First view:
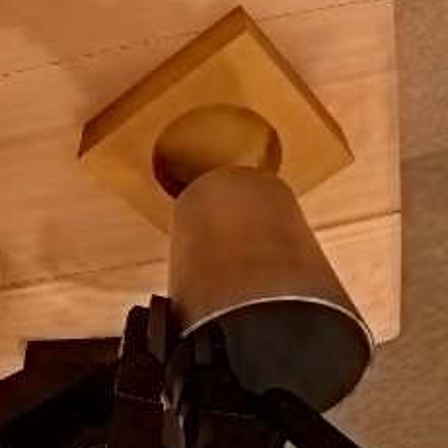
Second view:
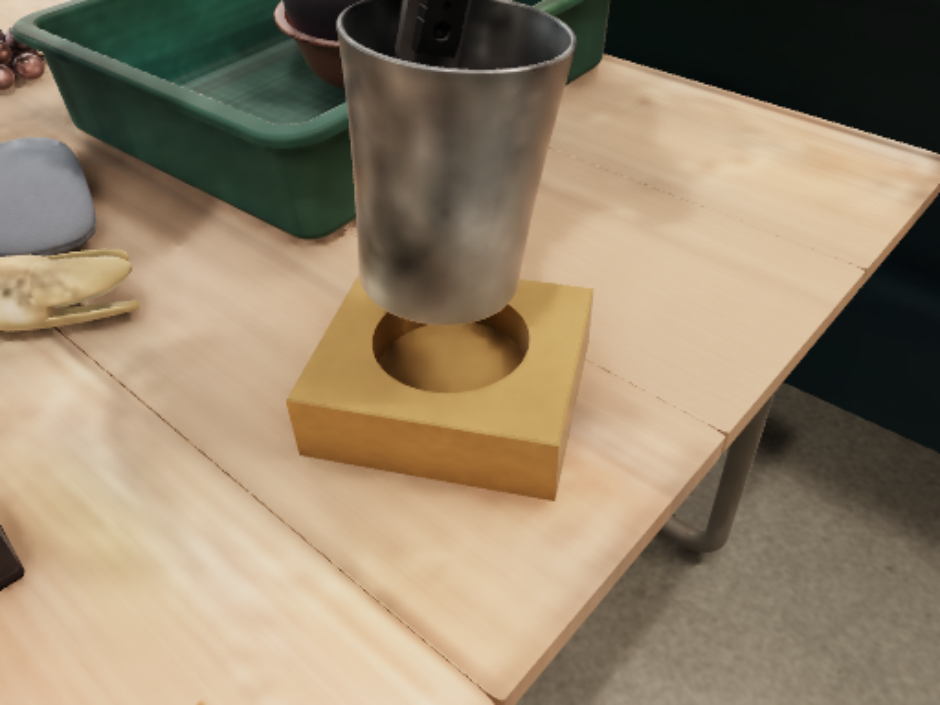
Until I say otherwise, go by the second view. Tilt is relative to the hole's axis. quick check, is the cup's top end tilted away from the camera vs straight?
yes

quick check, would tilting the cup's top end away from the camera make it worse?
yes

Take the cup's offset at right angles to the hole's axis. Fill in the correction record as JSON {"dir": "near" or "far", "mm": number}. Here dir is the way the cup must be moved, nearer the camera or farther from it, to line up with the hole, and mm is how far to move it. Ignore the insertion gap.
{"dir": "far", "mm": 8.5}

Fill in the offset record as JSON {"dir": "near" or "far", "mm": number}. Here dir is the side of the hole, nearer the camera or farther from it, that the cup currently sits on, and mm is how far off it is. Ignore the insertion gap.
{"dir": "near", "mm": 8.5}

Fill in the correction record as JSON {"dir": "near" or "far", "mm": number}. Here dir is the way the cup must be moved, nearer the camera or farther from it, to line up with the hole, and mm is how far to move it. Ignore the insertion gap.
{"dir": "far", "mm": 8.5}

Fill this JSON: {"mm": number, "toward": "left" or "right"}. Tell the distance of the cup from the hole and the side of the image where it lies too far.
{"mm": 3.4, "toward": "left"}

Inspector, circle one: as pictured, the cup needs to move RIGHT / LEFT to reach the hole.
Right

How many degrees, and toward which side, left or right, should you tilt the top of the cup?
6.0 degrees, left
